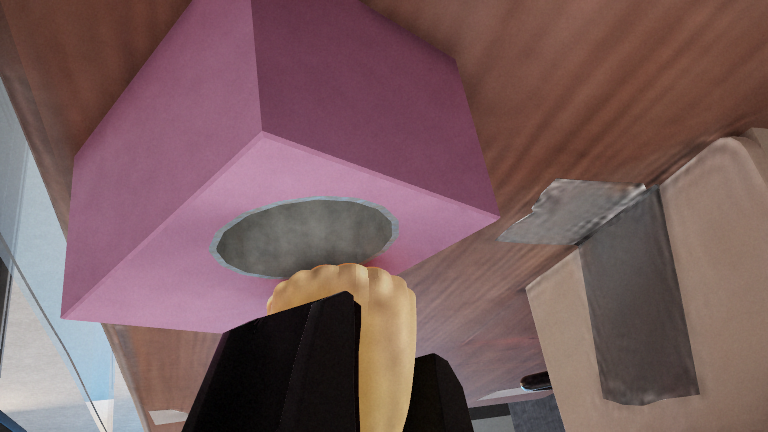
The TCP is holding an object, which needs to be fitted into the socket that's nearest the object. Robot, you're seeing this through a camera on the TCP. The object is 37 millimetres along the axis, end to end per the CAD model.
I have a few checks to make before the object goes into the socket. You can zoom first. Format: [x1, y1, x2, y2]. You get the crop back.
[120, 0, 520, 400]
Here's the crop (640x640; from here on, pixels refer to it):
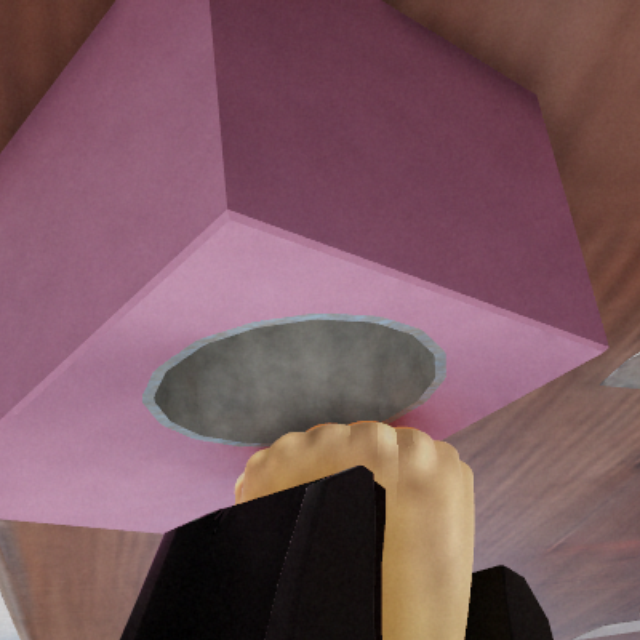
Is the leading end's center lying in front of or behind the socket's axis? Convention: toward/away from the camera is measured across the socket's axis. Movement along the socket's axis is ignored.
Behind
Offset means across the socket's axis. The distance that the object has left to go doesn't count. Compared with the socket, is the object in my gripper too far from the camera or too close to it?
It's too far from the camera.
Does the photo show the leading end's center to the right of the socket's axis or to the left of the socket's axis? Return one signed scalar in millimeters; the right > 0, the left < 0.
5
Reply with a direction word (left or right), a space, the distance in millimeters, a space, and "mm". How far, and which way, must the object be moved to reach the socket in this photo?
left 5 mm
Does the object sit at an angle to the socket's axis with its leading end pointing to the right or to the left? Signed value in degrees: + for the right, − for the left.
6
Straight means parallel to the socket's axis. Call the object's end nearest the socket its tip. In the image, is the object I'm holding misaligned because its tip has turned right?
Yes
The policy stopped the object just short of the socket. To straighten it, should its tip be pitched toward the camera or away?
Its tip should be pitched toward the camera.
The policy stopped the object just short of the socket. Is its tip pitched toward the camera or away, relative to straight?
Its tip is pitched away from the camera.
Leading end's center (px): (355, 485)
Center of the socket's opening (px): (299, 388)
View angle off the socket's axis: 64 degrees
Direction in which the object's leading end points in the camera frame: [-0.06, -0.75, 0.66]
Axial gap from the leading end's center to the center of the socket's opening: 6 mm
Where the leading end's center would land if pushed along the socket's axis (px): (350, 445)
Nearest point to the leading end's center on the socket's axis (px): (304, 434)
